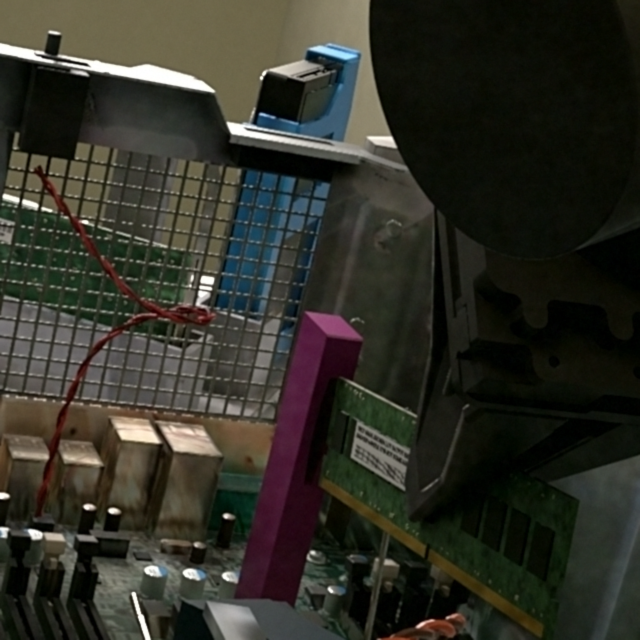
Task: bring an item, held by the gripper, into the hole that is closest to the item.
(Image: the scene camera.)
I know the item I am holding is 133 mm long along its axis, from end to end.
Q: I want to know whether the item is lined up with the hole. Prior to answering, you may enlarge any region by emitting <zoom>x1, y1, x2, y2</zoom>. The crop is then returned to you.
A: <zoom>200, 270, 570, 640</zoom>
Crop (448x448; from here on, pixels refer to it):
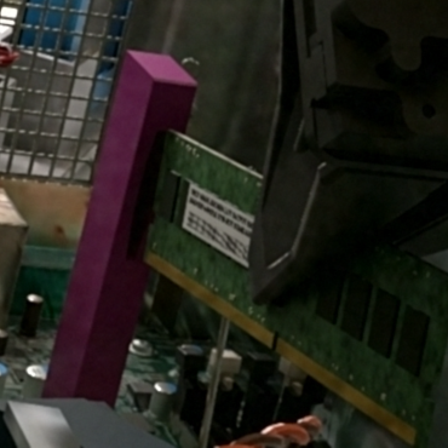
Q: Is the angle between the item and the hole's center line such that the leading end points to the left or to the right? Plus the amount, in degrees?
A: Left, 3°
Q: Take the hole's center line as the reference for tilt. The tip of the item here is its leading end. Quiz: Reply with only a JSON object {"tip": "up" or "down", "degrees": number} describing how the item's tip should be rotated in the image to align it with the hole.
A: {"tip": "up", "degrees": 9}
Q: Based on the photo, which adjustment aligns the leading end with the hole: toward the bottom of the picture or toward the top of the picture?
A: Down
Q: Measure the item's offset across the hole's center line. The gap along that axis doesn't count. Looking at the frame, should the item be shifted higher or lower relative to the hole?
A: Lower
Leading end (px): (157, 195)
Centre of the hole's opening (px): (146, 196)
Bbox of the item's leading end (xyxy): [143, 129, 172, 261]
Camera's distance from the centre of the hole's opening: 50.5 cm
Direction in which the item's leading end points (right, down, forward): [-0.36, -0.16, 0.92]
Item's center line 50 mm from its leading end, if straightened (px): (235, 285)
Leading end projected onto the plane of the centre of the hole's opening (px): (149, 185)
